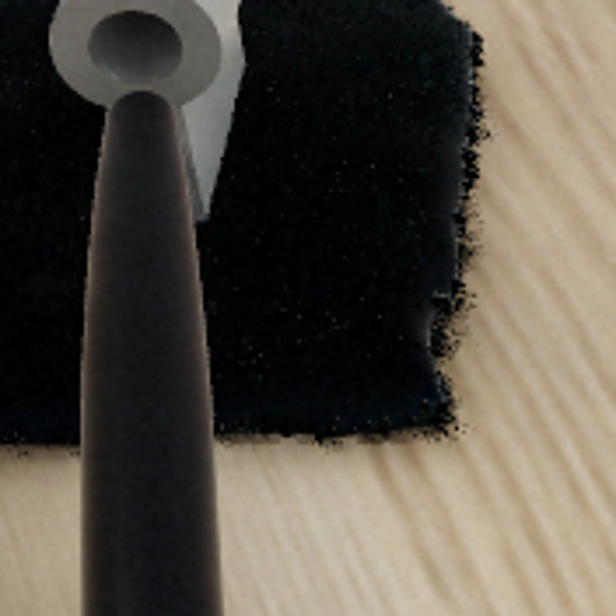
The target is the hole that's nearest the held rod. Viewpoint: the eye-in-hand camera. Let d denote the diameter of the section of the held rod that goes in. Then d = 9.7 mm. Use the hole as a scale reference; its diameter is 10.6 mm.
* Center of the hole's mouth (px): (135, 48)
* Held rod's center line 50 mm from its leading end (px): (144, 390)
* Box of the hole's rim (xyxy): [87, 10, 182, 84]
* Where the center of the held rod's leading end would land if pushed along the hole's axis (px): (153, 66)

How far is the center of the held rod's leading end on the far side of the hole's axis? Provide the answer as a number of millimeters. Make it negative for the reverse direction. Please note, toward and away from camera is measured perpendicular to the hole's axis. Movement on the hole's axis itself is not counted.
1.8

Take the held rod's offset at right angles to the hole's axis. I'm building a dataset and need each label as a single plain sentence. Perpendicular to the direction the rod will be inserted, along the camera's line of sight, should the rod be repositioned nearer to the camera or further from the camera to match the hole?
It should be repositioned nearer to the camera.

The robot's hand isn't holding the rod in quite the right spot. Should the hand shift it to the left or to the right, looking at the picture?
It should shift it to the left.

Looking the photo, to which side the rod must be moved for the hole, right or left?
Left

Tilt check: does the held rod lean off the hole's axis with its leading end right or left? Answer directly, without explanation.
Left

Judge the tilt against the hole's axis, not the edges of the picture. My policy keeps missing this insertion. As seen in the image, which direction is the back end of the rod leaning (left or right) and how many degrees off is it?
Right, 9 degrees

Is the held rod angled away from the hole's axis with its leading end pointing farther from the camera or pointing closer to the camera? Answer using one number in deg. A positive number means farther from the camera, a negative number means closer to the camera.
6

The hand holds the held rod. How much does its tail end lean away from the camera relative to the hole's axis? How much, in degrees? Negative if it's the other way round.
-6
